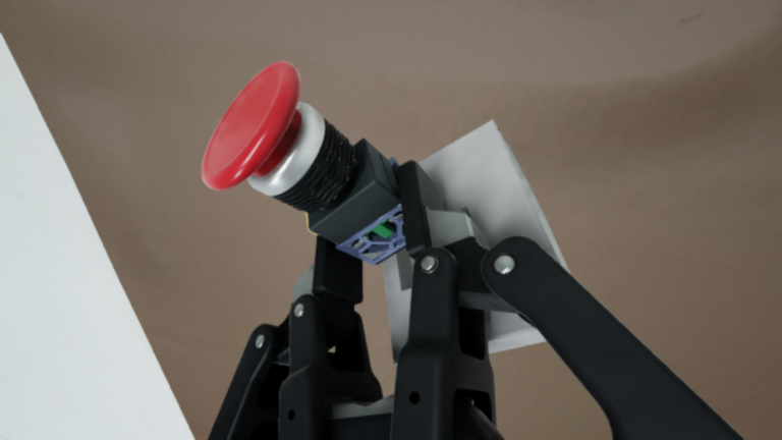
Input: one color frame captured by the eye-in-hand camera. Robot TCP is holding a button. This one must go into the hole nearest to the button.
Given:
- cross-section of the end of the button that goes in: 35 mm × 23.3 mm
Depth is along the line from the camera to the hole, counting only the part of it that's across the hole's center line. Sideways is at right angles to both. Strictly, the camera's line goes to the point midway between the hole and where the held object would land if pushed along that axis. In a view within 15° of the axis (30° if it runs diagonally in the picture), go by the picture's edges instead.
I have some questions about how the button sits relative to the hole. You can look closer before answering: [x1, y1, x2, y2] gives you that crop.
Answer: [100, 0, 540, 440]
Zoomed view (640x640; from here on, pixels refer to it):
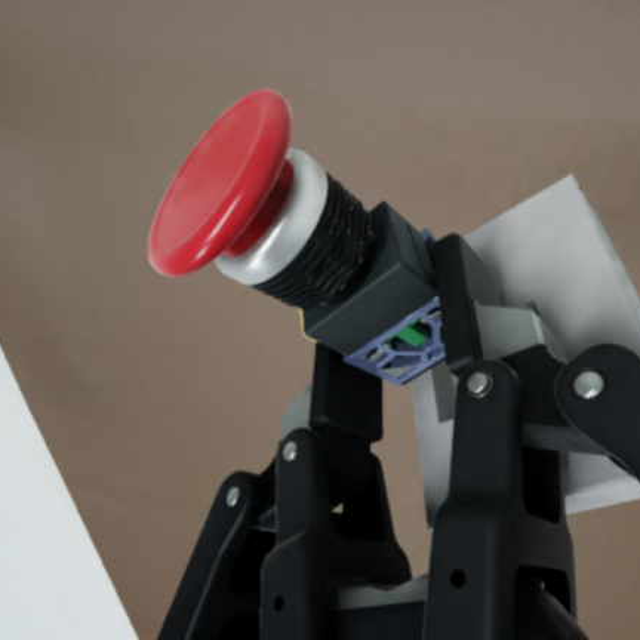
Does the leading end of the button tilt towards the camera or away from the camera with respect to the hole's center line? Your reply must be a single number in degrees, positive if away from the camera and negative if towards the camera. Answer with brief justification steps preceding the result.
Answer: If it were straight, the button would be seen about 42° from end-on
It's seen about 43° from end-on
Its back end leans 43 - 42 = 1° away from the camera, so its leading end points towards the camera
=> -1
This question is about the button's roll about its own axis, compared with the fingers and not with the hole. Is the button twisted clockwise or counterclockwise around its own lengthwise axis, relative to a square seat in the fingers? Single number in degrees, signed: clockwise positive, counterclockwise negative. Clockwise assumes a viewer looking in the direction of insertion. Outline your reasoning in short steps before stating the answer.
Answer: Across its leading end, its midline runs from [396, 358] to [486, 299]
Square in the fingers, that would run from [395, 350] to [489, 307]
So it's rolled about 9° counterclockwise
=> -9
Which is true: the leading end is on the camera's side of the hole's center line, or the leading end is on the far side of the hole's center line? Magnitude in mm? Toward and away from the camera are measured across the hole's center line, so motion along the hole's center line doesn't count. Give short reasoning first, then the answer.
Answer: Leading end at [439, 330], hole at [486, 362]
Gap along the axis ≈ 1.4 mm
Pushed straight in, it lands at [442, 331]
Its miss has a component of 53.4 px away from the camera
Scale that way ≈ 2.68 px/mm
Offset = 53.4 / 2.68 = 19.9 mm
=> 19.9 mm to the far side
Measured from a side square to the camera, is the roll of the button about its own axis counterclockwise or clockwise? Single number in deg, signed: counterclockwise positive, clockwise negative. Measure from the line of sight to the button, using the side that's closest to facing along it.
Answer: -30
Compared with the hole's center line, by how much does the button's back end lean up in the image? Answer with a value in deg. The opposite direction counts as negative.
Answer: 0
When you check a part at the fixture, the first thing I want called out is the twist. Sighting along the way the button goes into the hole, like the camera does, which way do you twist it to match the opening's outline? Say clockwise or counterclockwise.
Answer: clockwise
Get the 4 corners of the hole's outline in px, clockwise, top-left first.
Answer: [428, 348], [534, 299], [559, 379], [438, 424]
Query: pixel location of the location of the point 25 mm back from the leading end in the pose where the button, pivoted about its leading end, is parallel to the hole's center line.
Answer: [387, 295]
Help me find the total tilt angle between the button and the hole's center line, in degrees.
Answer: 0
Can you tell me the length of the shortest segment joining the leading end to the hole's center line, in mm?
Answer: 19.9
